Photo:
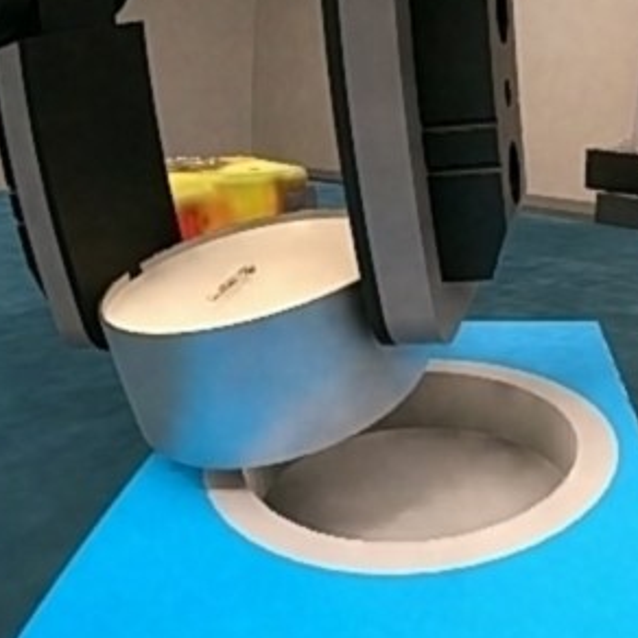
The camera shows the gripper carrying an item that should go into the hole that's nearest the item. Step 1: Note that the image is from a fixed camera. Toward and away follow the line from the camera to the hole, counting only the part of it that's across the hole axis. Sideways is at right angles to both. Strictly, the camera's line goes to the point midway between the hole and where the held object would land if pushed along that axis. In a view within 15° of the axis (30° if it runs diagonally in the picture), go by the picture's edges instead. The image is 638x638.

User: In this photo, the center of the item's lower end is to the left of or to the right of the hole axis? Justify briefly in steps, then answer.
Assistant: Leading end at (281, 376), hole at (408, 438)
Gap along the axis ≈ 5.5 mm
Pushed straight in, it lands at (287, 417)
Its miss has a component of 117.0 px left
Scale that way ≈ 8.09 px/mm
Offset = 117.0 / 8.09 = 14.5 mm
=> left

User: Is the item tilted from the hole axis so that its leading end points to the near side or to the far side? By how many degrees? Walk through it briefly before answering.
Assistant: If it were straight, the item would be seen about 67° from end-on
It's seen about 64° from end-on
Its tail end leans 67 - 64 = 3° to the near side, so its leading end points to the far side
=> far side, 3 degrees

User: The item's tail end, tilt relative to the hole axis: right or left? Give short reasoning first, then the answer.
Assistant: Leading end at (281, 376)
10 mm back along its center line: (260, 300)
If it were straight, that would be at (272, 296)
The difference has a component of 12.2 px left
At about 8.17 px/mm, that's 12.2 / 8.17 = 1.5 mm
Its tail end leans asin(1.5 / 10) = 9° that way, so its leading end points right
=> left

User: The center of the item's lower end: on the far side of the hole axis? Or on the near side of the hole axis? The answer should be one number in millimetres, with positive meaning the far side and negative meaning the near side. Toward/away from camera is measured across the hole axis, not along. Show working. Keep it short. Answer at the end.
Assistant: Leading end at (281, 376), hole at (408, 438)
Gap along the axis ≈ 5.5 mm
Pushed straight in, it lands at (287, 417)
Its miss has a component of 33.6 px to the far side
Scale that way ≈ 3.85 px/mm
Offset = 33.6 / 3.85 = 8.7 mm
=> 8.7

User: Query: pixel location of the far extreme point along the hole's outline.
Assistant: (389, 372)
